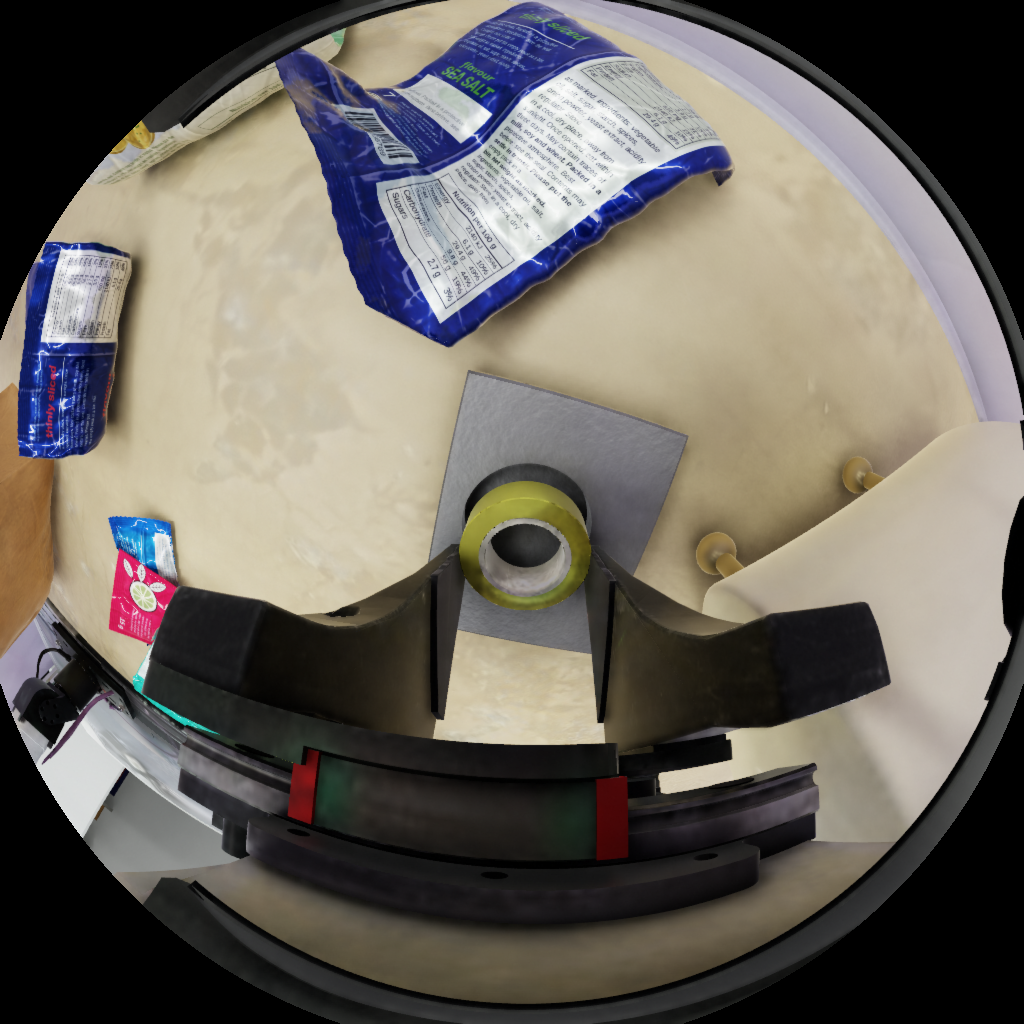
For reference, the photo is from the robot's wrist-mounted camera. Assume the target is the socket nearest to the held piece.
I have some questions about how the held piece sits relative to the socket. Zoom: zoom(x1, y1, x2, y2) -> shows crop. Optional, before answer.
zoom(390, 410, 610, 630)
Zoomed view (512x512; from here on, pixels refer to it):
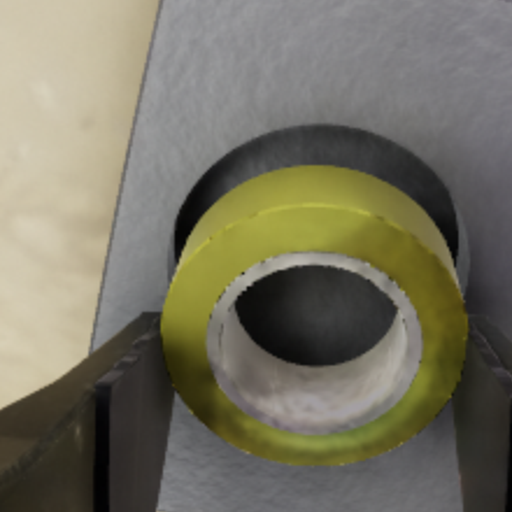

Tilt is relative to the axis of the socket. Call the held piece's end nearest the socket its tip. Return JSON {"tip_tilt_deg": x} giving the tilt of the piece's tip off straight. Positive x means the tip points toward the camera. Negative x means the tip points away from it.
{"tip_tilt_deg": 3}

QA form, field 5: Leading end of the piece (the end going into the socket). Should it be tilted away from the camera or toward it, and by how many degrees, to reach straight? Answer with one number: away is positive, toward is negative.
3°

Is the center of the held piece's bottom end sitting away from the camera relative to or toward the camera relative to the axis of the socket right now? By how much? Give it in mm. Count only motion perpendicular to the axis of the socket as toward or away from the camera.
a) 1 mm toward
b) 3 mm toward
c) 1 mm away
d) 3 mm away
d

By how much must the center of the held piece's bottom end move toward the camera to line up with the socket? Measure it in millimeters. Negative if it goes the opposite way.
3

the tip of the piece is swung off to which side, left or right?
right

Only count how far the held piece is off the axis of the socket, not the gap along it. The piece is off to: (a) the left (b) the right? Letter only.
a

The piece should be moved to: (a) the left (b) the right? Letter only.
b

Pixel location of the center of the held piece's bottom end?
(316, 296)

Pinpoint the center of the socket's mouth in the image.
(319, 272)

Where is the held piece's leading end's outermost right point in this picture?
(456, 288)

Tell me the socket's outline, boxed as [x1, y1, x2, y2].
[167, 124, 469, 401]

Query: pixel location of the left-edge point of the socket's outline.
(168, 285)

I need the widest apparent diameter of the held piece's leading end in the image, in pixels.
278

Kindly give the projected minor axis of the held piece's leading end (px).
245

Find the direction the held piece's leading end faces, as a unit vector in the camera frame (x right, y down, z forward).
[0.05, -0.42, 0.91]

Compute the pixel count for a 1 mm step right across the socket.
5.7

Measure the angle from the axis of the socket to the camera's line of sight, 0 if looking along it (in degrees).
24

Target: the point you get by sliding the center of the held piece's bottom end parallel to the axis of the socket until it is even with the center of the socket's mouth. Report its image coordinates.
(315, 290)

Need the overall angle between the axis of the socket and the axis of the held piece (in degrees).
4
